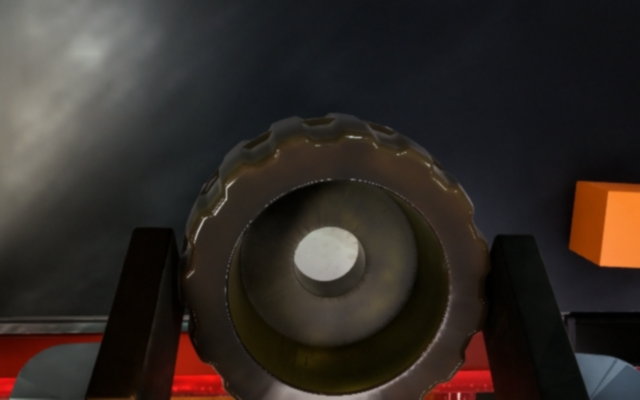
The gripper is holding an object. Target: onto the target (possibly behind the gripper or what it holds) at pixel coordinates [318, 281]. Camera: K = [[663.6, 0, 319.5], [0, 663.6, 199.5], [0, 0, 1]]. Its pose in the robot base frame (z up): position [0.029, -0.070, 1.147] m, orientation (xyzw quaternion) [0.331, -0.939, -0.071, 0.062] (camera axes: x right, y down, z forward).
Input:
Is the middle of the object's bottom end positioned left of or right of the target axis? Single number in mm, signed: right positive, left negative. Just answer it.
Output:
3.4
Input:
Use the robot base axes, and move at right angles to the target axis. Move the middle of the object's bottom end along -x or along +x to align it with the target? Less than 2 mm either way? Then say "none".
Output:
-x
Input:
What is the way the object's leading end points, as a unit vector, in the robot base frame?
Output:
[0.00, 0.00, -1.00]
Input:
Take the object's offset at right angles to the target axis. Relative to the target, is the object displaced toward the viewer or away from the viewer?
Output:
Toward the viewer
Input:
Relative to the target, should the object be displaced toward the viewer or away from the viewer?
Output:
Away from the viewer
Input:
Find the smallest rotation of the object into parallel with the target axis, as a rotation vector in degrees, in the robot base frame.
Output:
[0, 0, 0]
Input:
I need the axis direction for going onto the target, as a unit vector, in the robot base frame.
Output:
[0.00, 0.00, -1.00]
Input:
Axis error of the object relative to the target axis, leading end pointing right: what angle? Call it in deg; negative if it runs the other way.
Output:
0
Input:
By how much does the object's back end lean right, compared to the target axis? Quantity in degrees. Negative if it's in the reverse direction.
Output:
0
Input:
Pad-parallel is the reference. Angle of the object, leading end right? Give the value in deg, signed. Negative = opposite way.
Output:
-3
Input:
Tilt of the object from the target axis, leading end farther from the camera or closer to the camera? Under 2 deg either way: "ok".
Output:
ok
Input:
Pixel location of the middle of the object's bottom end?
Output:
(324, 247)
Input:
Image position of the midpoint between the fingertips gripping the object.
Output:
(339, 245)
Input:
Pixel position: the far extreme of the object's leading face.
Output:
(357, 369)
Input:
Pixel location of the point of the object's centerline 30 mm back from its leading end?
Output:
(338, 287)
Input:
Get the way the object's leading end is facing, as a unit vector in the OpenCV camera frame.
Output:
[-0.07, -0.17, 0.98]
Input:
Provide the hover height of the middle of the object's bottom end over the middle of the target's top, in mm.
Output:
7.9 mm
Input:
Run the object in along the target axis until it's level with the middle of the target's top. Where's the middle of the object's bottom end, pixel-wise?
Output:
(322, 239)
